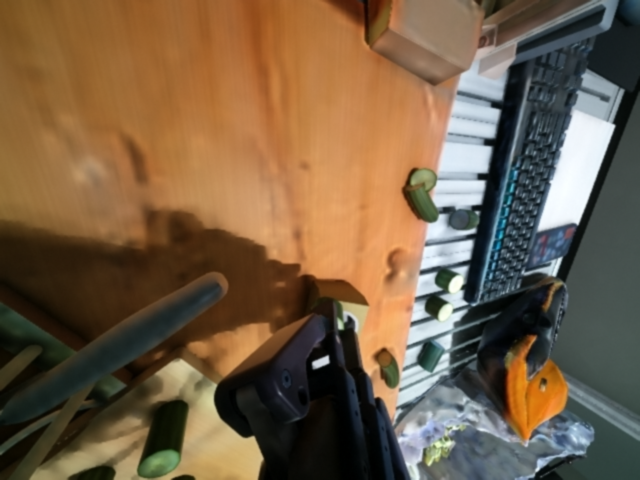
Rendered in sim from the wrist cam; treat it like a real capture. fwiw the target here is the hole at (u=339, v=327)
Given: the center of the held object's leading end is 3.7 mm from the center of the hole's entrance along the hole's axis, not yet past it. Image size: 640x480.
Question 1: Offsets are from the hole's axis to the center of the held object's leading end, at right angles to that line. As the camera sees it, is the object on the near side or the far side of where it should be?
the near side
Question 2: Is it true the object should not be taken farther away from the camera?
No
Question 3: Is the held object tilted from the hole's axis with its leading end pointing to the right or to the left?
Right
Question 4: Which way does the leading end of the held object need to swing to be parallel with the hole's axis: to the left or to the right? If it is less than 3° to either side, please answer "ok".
Left
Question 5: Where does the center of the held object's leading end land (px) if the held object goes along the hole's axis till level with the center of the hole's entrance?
[326, 308]
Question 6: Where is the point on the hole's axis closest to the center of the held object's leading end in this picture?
[339, 329]
